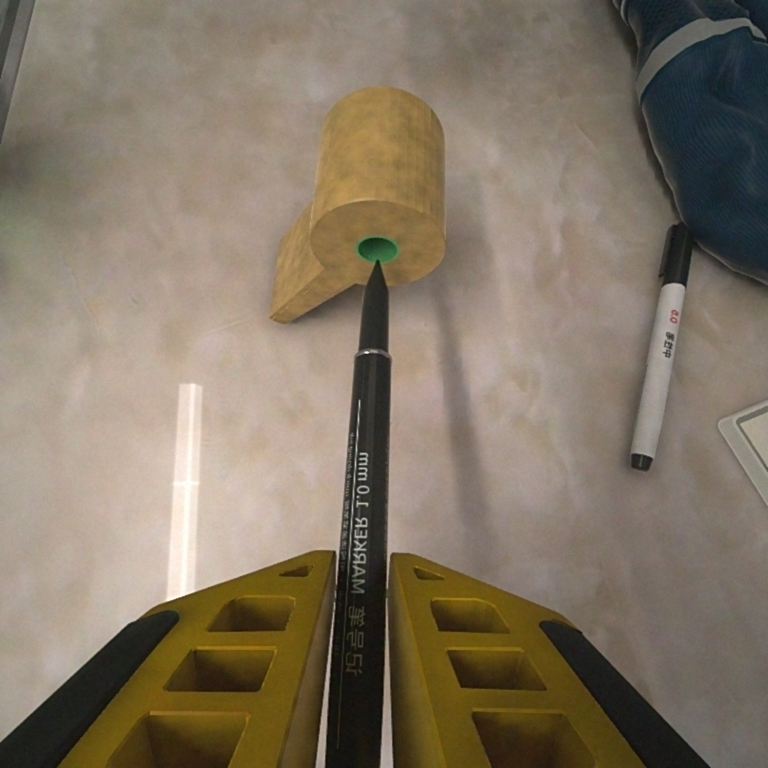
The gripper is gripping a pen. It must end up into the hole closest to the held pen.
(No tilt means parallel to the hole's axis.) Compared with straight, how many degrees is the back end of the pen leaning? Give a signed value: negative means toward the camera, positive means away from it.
-12.4°
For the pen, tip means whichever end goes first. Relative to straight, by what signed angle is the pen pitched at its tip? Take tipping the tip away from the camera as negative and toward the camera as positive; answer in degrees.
-12.4°
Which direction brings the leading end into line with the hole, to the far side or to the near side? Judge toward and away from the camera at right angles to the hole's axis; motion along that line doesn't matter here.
far side
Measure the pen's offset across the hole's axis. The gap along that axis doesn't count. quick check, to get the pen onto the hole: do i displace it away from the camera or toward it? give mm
away from the camera, 1.5 mm
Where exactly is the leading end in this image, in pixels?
(378, 259)
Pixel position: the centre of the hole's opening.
(377, 250)
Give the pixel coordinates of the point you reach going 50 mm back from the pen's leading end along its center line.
(371, 390)
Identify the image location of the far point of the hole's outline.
(376, 261)
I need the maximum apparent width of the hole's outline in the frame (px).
39 px
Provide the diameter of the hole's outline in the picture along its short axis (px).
25 px
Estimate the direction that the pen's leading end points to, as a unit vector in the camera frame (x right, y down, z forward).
[0.03, -0.86, 0.50]
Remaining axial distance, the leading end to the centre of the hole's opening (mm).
4.6 mm
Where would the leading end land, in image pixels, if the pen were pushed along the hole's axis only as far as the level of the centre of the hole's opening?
(378, 247)
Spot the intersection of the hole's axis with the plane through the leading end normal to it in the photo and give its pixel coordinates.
(376, 261)
